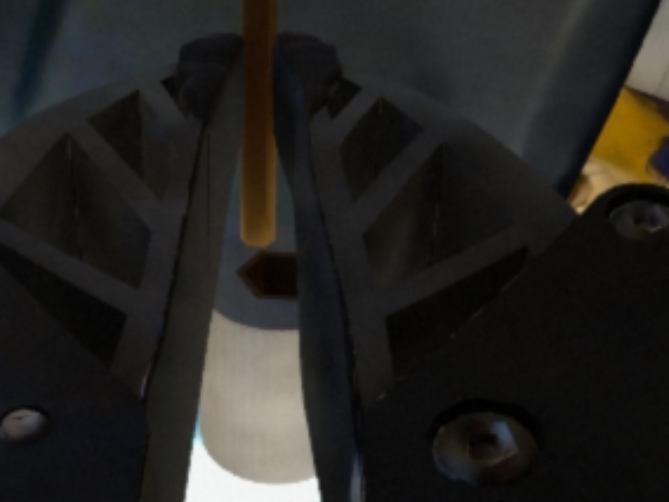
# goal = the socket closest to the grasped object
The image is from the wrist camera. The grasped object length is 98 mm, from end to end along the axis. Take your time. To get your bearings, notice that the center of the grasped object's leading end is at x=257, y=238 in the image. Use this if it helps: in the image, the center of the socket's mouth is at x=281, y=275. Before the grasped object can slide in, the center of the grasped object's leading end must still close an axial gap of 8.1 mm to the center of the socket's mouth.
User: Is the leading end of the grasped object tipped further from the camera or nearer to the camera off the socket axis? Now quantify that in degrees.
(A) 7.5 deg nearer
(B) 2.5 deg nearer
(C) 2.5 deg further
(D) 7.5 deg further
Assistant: A
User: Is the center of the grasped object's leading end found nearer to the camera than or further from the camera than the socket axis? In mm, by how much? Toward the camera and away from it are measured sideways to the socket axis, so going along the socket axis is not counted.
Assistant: Nearer, 1.7 mm
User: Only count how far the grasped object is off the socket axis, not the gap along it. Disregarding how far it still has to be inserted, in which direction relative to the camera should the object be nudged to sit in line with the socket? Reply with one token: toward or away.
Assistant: away
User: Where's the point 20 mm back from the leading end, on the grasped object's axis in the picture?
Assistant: x=259, y=108
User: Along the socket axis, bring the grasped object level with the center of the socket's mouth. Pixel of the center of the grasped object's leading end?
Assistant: x=257, y=282
